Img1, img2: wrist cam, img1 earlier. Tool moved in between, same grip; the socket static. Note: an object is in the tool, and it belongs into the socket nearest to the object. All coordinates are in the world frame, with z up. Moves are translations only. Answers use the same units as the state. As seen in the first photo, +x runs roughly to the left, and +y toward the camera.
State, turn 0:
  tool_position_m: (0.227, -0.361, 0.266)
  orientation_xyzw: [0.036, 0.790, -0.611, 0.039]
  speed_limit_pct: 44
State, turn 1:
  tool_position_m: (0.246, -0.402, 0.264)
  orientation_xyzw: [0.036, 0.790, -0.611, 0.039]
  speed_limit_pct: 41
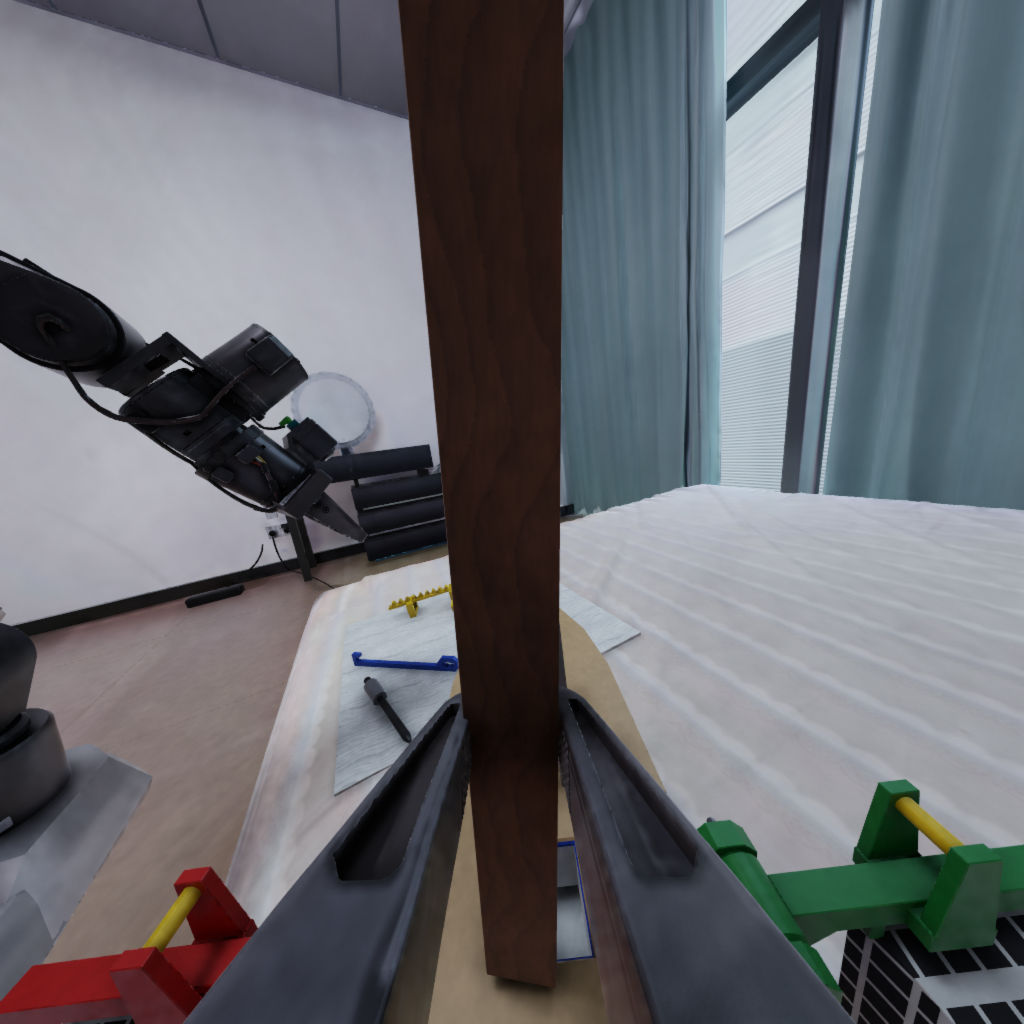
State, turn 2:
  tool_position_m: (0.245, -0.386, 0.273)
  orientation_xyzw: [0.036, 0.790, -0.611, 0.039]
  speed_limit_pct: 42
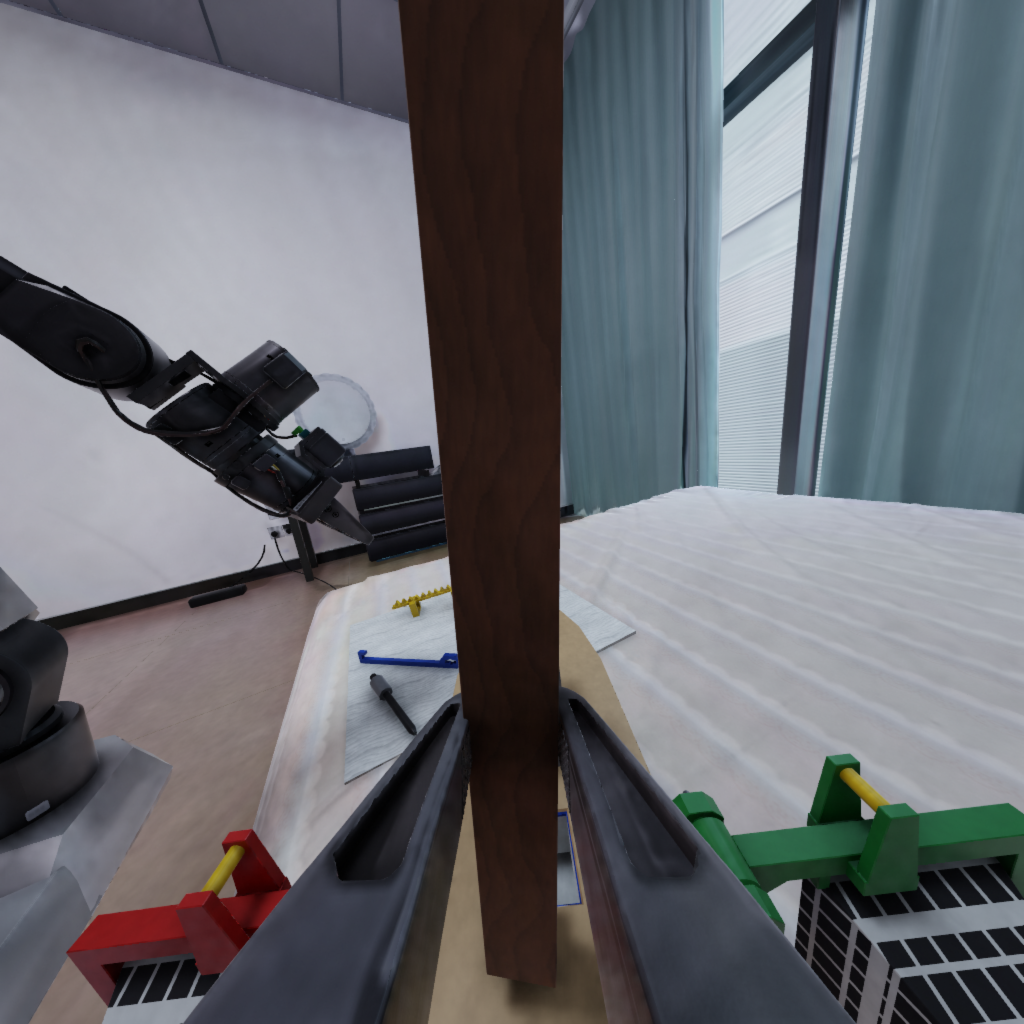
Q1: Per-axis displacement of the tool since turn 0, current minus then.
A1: (0.018, -0.025, 0.007)
